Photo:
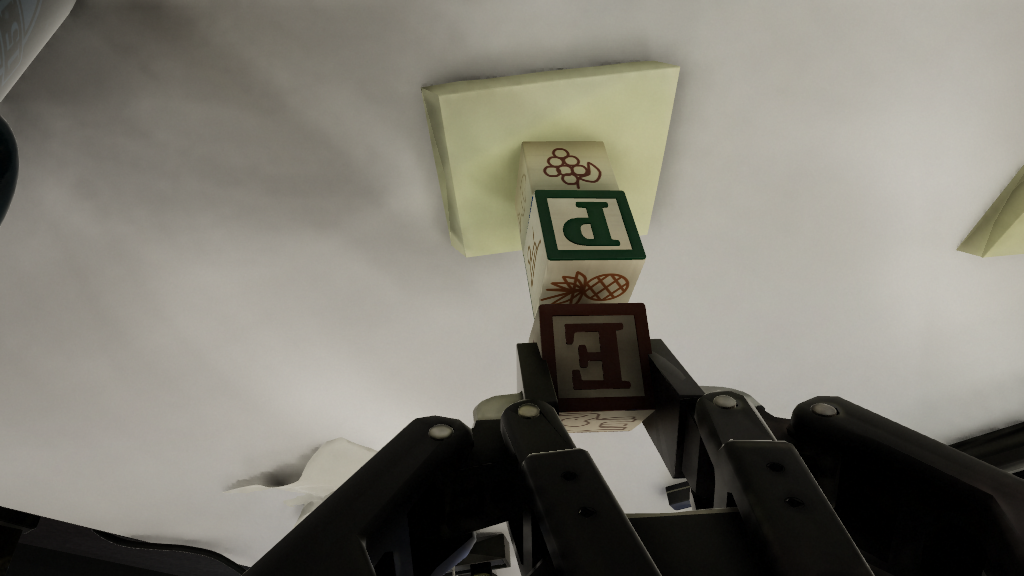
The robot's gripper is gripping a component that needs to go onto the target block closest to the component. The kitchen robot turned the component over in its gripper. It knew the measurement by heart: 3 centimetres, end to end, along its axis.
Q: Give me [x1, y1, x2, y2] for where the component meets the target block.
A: [470, 240, 720, 490]
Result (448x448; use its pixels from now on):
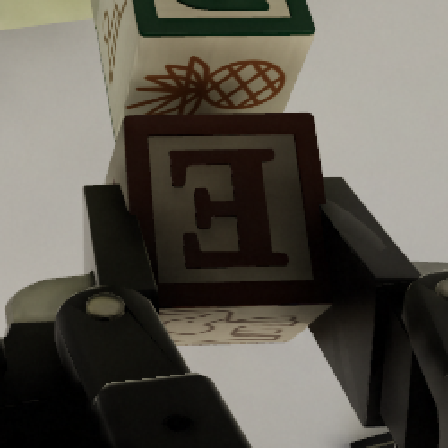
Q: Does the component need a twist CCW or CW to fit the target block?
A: It needs a 3° twist CW.
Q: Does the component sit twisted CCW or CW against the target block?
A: It sits twisted 3° CCW.
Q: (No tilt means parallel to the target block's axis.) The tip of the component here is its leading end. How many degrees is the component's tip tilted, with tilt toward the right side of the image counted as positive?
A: 7°
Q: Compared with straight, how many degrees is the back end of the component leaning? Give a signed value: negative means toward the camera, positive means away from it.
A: +14°
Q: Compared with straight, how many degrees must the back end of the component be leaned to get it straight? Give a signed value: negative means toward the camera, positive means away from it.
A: -14°
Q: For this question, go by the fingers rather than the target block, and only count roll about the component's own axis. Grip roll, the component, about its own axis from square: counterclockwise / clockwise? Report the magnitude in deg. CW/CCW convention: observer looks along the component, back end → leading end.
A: clockwise, 2°
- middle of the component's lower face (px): (201, 147)
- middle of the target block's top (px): (211, 91)
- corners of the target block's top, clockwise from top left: (139, 33), (319, 31), (273, 141), (113, 145)
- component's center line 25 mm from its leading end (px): (216, 298)
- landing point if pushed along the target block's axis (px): (190, 96)
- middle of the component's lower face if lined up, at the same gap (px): (223, 142)
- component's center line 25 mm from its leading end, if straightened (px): (232, 282)
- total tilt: 16°
